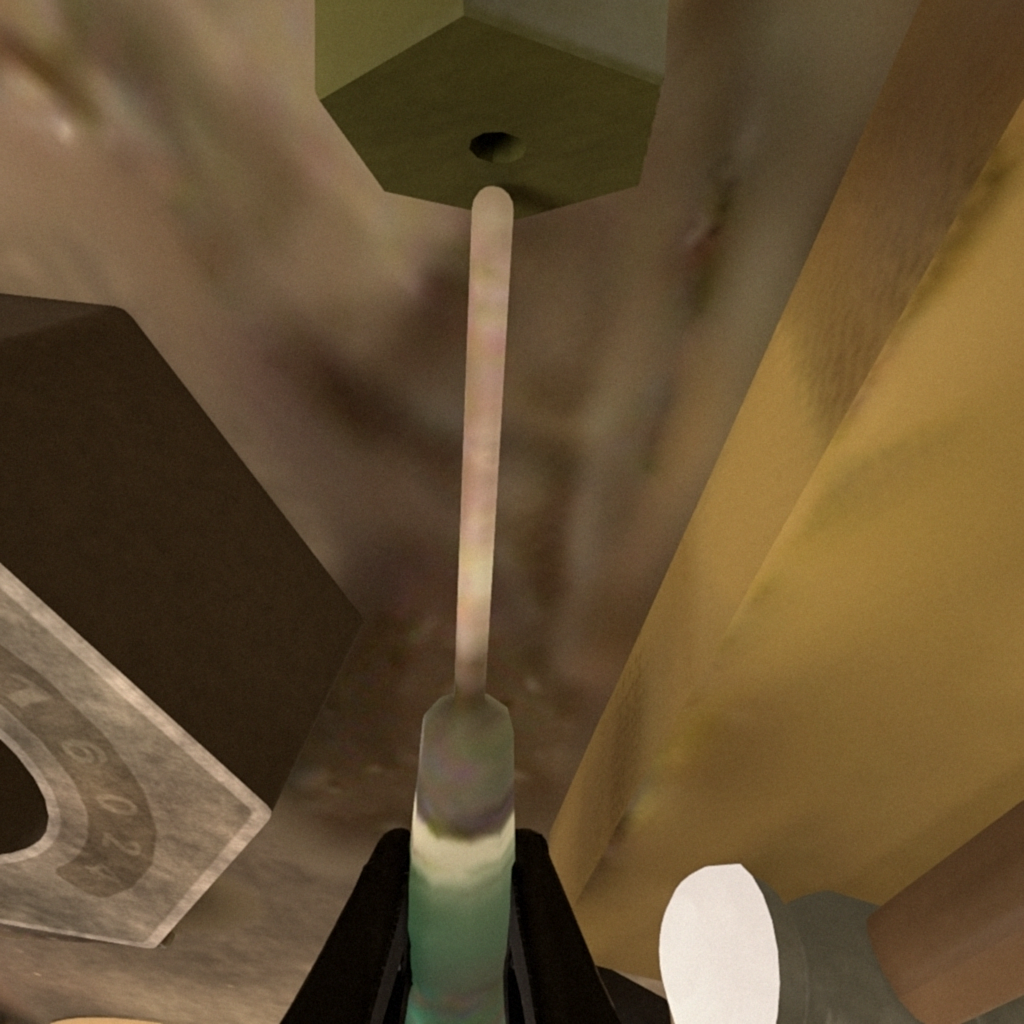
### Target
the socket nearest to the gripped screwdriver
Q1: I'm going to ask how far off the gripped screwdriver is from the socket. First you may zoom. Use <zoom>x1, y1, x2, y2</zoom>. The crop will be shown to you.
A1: <zoom>330, 80, 750, 500</zoom>
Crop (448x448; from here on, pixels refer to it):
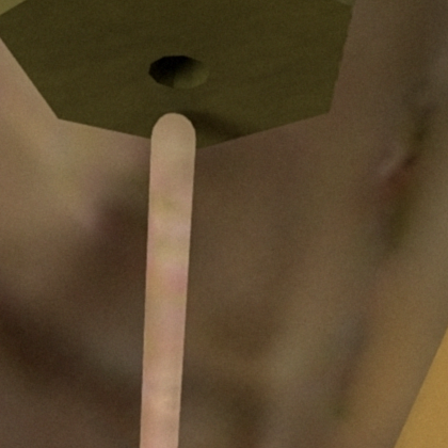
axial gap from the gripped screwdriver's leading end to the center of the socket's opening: 0.5 mm
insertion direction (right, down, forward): [0.03, -0.99, -0.10]
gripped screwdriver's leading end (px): [174, 113]

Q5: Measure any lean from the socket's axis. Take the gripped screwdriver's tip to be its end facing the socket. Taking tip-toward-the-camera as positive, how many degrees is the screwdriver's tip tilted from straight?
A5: 14 degrees

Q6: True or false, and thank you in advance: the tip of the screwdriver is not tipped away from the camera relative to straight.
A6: True
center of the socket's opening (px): [178, 72]

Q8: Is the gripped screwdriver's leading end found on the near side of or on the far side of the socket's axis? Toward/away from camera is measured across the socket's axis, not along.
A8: far side

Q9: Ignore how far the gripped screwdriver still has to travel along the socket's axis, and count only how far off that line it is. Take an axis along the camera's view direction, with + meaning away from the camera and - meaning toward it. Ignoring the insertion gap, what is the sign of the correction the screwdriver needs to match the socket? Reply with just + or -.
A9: -
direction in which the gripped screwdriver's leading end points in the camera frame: [0.07, -0.94, -0.33]

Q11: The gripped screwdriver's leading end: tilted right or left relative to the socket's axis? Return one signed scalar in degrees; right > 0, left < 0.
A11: 1
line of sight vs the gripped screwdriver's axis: 79°
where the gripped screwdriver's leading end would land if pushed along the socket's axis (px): [174, 107]
